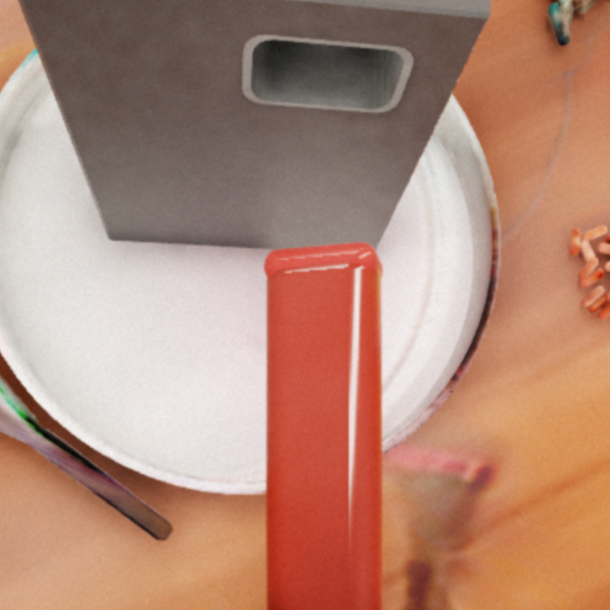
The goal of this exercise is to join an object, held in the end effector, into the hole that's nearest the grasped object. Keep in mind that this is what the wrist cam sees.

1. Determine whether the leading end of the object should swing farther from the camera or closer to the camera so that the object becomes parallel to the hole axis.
farther

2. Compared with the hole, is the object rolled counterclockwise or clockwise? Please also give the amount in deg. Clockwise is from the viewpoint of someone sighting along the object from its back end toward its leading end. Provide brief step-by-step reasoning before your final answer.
Across its leading end, its midline runs from (270, 257) to (378, 248)
Matched to the hole, that would run from (268, 250) to (378, 255)
So it's rolled about 21° counterclockwise
Answer: counterclockwise, 21°

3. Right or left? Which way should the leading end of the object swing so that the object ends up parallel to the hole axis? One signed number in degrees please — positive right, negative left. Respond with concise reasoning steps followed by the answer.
Leading end at (324, 252)
50 mm back along its center line: (324, 578)
If it were straight, that would be at (322, 579)
The difference has a component of 2.2 px right
At about 6.62 px/mm, that's 2.2 / 6.62 = 0.3 mm
Its back end leans asin(0.3 / 50) = 0° that way
Answer: 0

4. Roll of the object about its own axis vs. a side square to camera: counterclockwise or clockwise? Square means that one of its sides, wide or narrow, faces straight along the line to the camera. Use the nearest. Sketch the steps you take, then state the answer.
Across its leading end, its midline runs from (270, 257) to (378, 248)
Square to the camera, that would run from (268, 252) to (379, 252)
So it's rolled about 14° counterclockwise
Answer: counterclockwise

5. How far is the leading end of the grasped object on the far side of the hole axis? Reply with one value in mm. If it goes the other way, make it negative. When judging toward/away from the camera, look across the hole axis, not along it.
4.7

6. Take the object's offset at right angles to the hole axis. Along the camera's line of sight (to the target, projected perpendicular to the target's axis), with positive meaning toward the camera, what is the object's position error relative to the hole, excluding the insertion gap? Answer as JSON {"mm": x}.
{"mm": -4.7}

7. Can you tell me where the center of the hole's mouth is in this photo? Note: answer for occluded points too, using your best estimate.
(325, 76)

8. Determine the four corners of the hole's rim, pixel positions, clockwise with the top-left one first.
(253, 37), (408, 51), (387, 110), (250, 99)

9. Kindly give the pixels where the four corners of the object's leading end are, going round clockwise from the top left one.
(261, 246), (373, 236), (384, 258), (280, 267)

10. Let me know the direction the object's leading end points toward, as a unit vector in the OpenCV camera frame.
[0.00, -1.00, 0.02]

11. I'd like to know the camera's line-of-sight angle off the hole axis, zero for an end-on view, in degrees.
57°

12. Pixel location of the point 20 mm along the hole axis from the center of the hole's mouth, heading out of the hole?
(324, 206)

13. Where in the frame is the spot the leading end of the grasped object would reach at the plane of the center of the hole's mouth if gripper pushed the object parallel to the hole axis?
(324, 95)
